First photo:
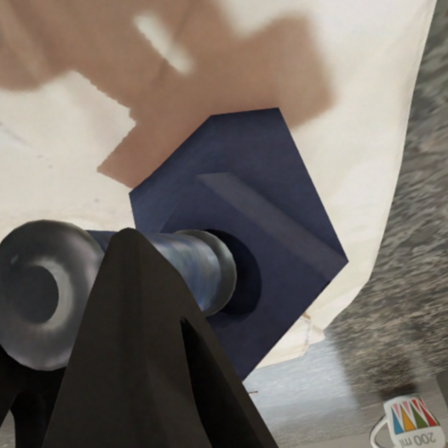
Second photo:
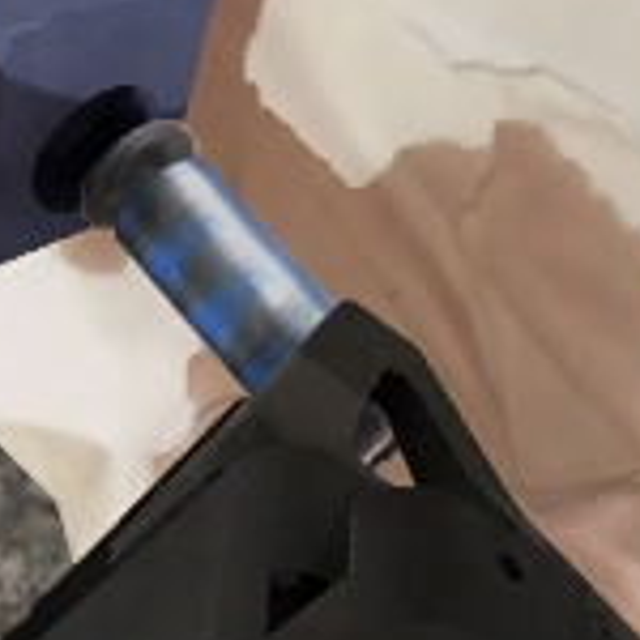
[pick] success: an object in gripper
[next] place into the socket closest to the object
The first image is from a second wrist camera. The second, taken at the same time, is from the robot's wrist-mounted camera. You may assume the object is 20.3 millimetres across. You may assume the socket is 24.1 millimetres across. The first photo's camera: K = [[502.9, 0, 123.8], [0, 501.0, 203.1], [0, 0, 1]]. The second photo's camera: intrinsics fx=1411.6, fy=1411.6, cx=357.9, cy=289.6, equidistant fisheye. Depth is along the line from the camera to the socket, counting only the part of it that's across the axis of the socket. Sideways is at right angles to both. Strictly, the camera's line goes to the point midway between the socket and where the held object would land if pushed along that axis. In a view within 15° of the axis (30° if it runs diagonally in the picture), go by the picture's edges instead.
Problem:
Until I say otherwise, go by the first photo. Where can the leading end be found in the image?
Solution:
[195, 273]

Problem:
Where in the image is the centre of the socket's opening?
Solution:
[212, 278]

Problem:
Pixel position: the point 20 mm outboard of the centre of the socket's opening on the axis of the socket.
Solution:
[173, 298]

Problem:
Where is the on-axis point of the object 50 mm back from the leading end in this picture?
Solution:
[70, 289]

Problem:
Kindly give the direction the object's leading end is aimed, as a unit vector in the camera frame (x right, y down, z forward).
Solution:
[0.49, 0.07, 0.87]

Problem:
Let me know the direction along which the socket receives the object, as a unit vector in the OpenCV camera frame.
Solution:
[0.54, -0.09, 0.84]

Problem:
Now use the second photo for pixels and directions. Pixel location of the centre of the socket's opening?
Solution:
[96, 150]

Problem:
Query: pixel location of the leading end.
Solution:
[130, 165]

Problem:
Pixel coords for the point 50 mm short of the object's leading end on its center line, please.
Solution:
[345, 409]

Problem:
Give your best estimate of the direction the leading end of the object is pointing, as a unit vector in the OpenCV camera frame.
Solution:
[-0.66, -0.72, 0.23]

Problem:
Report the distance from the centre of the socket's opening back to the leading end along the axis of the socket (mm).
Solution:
5 mm

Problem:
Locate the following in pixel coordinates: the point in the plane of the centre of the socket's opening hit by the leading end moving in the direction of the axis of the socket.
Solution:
[111, 146]

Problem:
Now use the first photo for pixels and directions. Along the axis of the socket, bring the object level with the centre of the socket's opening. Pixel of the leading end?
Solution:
[203, 269]

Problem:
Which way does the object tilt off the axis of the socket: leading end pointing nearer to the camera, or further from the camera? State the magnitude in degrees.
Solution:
Further, 7 deg

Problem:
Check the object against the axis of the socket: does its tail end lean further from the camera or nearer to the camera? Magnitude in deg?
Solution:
Nearer, 7 deg

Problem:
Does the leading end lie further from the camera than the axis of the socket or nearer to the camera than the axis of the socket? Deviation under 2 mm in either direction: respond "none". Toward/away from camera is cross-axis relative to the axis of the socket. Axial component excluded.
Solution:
none

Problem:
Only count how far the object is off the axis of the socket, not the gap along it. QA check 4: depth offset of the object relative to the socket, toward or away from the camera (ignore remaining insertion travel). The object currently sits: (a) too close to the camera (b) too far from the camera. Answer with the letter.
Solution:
b

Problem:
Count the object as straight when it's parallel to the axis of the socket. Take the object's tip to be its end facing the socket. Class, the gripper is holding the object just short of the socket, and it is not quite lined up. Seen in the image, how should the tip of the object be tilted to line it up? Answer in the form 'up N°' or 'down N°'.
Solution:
up 6°

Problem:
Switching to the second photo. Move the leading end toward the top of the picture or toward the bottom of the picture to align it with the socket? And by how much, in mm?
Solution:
Down, 2 mm
